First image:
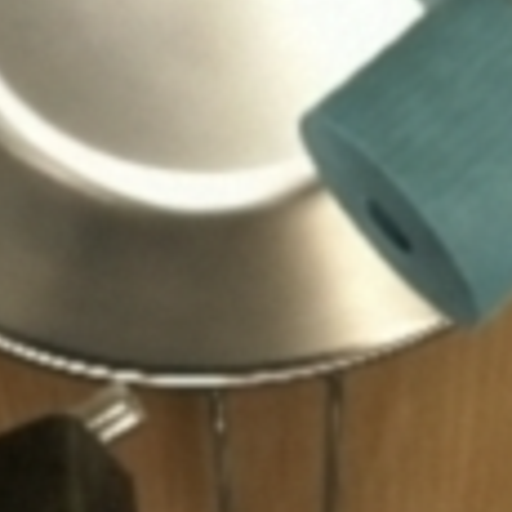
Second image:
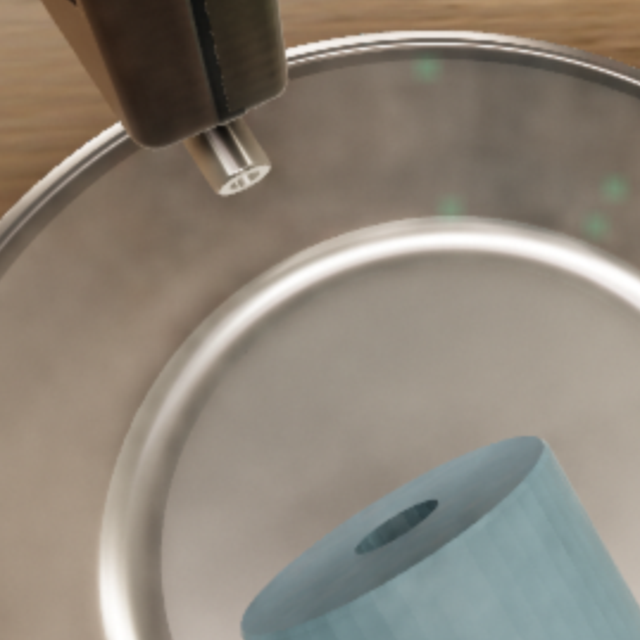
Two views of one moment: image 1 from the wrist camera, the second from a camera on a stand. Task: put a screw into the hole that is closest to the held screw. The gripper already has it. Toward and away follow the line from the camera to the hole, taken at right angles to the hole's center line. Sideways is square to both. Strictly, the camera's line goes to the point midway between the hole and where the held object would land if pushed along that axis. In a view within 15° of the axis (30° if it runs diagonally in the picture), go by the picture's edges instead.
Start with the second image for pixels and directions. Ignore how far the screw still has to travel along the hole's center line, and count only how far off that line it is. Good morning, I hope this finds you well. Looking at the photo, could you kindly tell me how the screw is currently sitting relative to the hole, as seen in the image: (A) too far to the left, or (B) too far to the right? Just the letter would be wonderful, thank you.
B
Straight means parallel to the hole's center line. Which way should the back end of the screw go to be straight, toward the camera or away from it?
Toward the camera, by 9°.
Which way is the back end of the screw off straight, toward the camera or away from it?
Away from the camera, by 9°.
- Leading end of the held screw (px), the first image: (132, 401)
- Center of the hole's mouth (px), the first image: (386, 224)
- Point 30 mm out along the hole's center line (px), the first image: (182, 393)
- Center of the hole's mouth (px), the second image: (396, 526)
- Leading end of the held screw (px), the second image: (245, 180)
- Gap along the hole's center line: 34.9 mm
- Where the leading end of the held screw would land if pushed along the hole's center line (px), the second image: (433, 502)
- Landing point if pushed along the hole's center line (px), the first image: (375, 202)
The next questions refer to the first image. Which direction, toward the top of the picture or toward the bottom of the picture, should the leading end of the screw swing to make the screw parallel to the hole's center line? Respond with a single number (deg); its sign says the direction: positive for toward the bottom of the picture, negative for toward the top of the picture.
-6
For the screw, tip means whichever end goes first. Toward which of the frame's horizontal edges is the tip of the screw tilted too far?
Toward the bottom edge
